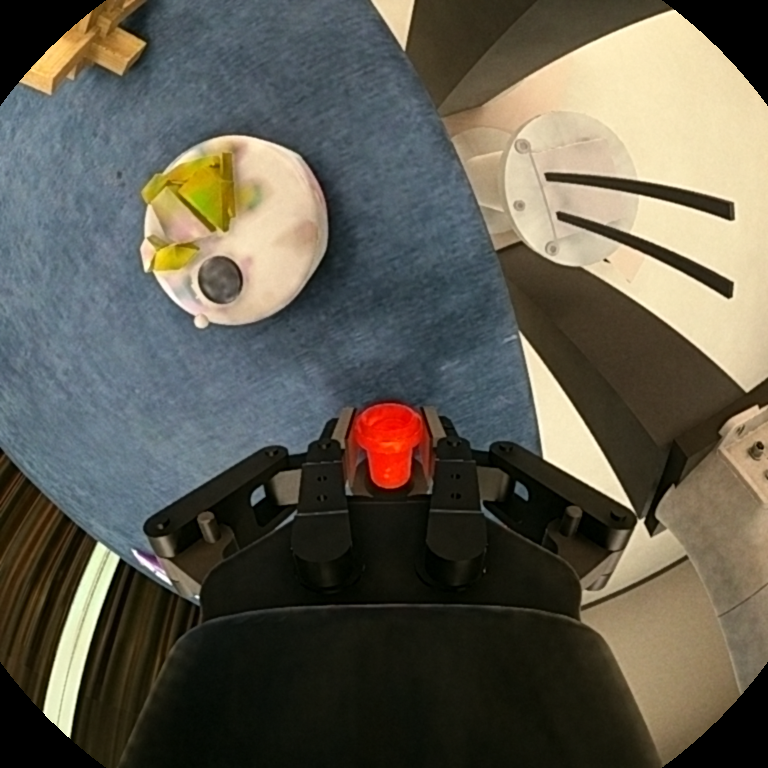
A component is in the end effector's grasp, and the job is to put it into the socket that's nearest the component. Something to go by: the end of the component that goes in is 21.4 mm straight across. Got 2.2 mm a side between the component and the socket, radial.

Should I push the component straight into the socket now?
No. Swing the component's back end 11 degrees closer to the camera, pivoting on its leading end. Then guide it straight in.
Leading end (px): x=390, y=477
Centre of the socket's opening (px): x=389, y=480
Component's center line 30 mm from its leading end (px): x=388, y=426
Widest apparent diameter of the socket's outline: 51 px
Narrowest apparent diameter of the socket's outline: 40 px
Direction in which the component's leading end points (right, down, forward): [0.04, 0.91, 0.41]
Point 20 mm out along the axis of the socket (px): x=388, y=454
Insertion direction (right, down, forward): [0.03, 0.82, 0.58]
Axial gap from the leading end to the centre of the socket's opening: 2 mm
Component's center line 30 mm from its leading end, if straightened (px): x=389, y=434
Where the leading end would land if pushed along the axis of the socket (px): x=390, y=479
